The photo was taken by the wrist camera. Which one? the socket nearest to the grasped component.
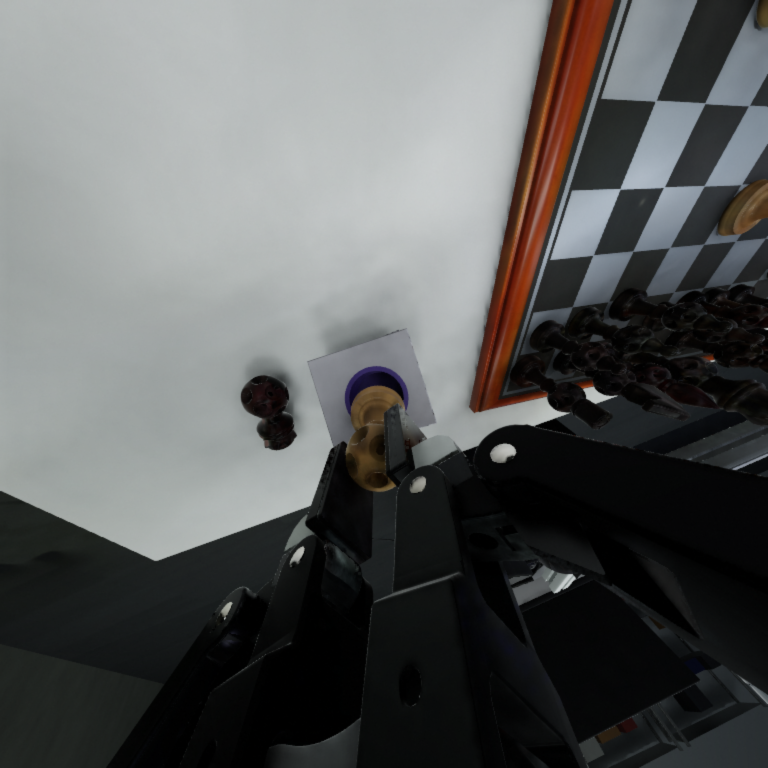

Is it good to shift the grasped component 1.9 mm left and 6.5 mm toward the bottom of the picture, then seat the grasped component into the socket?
No. That move goes the wrong way. Tilt the grasped component's back end 5° left and 16° toward the top of the picture, pivoting on its leading end. Move the grasped component 1.9 mm left and 6.5 mm toward the top of the picture. Then push it straight in.
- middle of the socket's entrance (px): (376, 398)
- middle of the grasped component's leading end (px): (378, 410)
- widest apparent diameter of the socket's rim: 55 px
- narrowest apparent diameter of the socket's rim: 54 px
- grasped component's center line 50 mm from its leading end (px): (374, 465)
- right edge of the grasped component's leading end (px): (404, 409)
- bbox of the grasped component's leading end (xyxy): [351, 385, 404, 434]
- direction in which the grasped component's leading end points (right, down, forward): [0.00, -0.29, 0.96]
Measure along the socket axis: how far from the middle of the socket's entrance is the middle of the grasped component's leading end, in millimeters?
Unclear from nearly end-on: probably 0 to 14 mm. A side view would help.
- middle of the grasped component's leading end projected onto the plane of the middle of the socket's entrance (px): (379, 409)
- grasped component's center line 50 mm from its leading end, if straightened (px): (362, 428)
